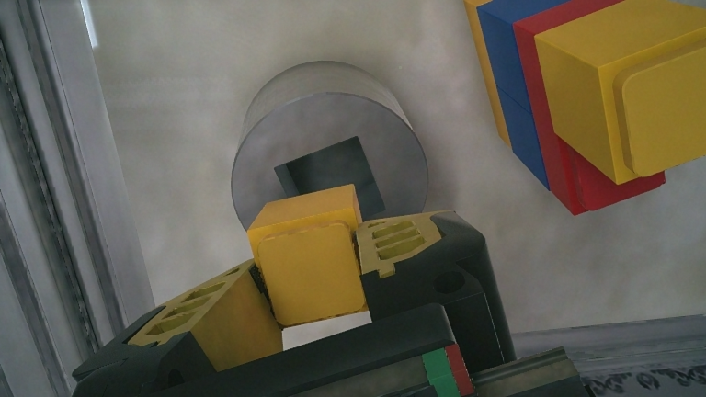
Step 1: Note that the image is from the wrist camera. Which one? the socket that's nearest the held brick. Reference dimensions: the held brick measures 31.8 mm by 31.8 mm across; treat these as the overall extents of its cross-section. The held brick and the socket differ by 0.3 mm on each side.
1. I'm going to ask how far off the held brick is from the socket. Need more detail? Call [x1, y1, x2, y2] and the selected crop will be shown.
[170, 80, 460, 370]
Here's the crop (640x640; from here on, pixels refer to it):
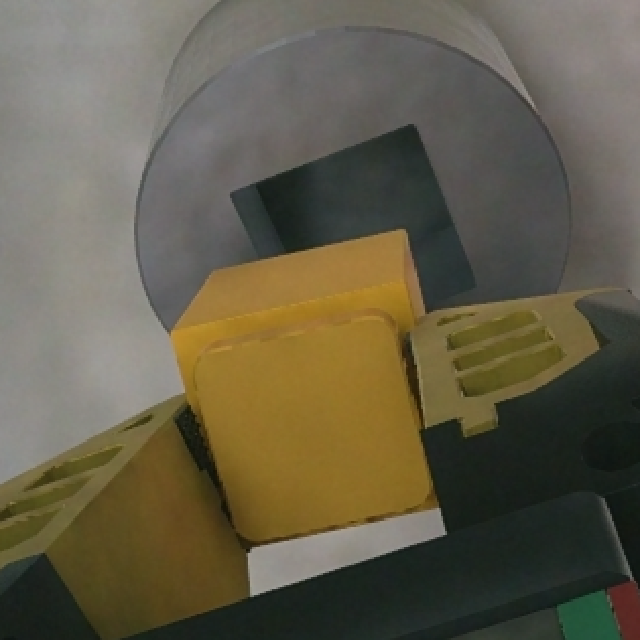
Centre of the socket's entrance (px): (356, 241)
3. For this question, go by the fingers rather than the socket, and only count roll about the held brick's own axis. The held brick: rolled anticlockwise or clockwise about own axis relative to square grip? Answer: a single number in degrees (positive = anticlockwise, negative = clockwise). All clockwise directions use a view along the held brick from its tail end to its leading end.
-7
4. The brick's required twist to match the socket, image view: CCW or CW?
CCW
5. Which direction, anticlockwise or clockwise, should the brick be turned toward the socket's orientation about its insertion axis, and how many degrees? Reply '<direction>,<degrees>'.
anticlockwise,8
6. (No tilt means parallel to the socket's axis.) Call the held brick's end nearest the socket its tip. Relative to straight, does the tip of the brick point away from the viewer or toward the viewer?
away
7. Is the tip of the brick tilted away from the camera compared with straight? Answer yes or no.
yes
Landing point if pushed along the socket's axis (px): (328, 305)
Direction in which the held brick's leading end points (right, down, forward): [0.00, -0.20, 0.98]
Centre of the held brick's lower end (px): (331, 343)
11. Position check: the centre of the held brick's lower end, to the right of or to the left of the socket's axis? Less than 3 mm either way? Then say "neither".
Left
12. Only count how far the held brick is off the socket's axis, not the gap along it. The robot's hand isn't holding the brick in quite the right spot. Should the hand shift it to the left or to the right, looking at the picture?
It should shift it to the right.
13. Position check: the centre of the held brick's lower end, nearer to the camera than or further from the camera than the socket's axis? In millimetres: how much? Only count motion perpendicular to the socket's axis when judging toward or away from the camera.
12 mm further
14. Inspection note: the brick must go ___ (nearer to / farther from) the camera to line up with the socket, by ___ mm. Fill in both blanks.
Nearer to, 12 mm
